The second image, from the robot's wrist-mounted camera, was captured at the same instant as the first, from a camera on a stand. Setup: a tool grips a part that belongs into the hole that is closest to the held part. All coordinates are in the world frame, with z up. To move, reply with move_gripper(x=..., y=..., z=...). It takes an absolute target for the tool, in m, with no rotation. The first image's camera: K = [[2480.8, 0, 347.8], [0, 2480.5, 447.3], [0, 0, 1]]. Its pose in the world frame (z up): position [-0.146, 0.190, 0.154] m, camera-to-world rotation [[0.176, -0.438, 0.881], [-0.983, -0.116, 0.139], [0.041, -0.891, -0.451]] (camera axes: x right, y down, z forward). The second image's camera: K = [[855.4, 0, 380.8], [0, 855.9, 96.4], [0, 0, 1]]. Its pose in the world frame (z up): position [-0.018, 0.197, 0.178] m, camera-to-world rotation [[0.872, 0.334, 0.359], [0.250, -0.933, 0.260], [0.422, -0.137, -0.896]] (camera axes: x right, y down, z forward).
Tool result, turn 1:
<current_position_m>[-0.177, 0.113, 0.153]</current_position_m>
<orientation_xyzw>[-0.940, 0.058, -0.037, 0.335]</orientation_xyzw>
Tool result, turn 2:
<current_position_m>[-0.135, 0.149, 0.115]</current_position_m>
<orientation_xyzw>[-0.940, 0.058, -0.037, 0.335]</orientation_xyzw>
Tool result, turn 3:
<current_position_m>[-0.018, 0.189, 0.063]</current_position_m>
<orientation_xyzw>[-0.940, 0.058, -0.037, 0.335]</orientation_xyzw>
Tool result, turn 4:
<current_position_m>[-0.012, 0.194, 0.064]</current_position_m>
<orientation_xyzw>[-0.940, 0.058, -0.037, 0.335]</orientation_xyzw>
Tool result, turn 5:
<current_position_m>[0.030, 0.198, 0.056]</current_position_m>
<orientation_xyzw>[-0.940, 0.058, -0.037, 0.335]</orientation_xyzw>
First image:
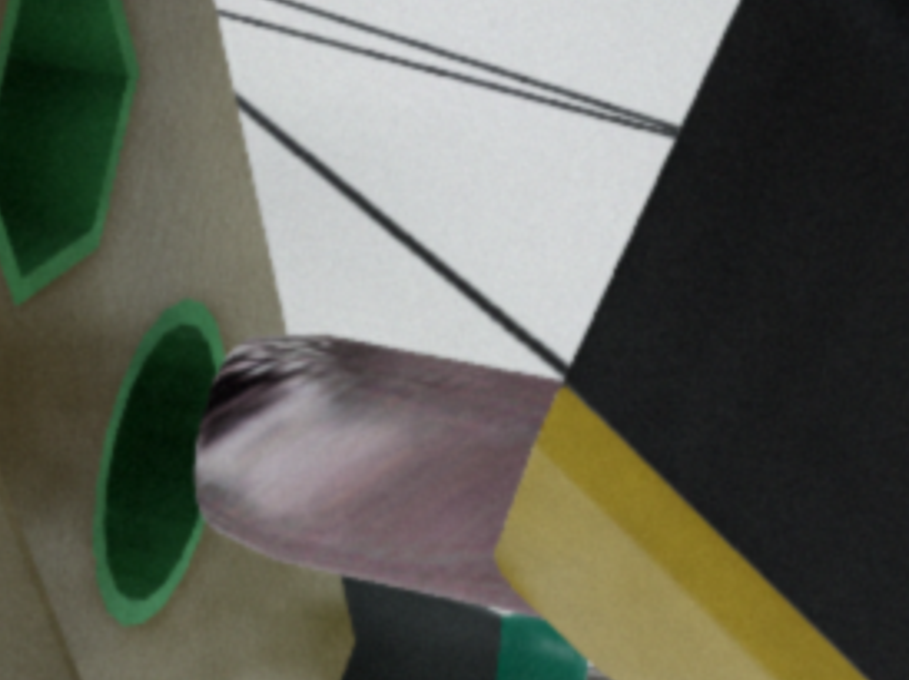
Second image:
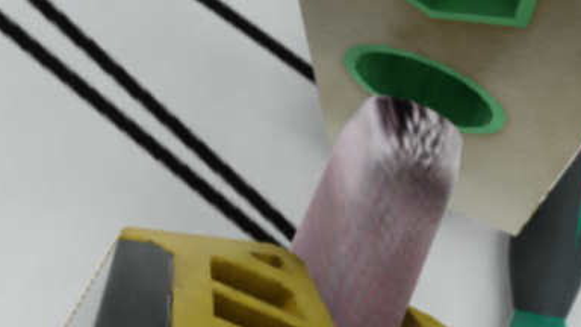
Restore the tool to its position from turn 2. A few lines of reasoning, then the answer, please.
Now at [0.030, 0.198, 0.056]
Move by [-0.165, -0.049, 0.059]
x: 0.030 - 0.165 = -0.135
y: 0.198 - 0.049 = 0.149
z: 0.056 + 0.059 = 0.115
So: move_gripper(x=-0.135, y=0.149, z=0.115)
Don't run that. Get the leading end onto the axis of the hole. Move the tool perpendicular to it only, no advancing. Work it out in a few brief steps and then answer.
Now at [0.030, 0.198, 0.056]
Move by [0.001, 0.000, -0.005]
x: 0.030 + 0.001 = 0.031
y: 0.198 + 0.000 = 0.198
z: 0.056 - 0.005 = 0.051
So: move_gripper(x=0.031, y=0.198, z=0.051)
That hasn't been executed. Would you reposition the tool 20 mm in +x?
move_gripper(x=0.050, y=0.198, z=0.056)
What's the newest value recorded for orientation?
[-0.940, 0.058, -0.037, 0.335]
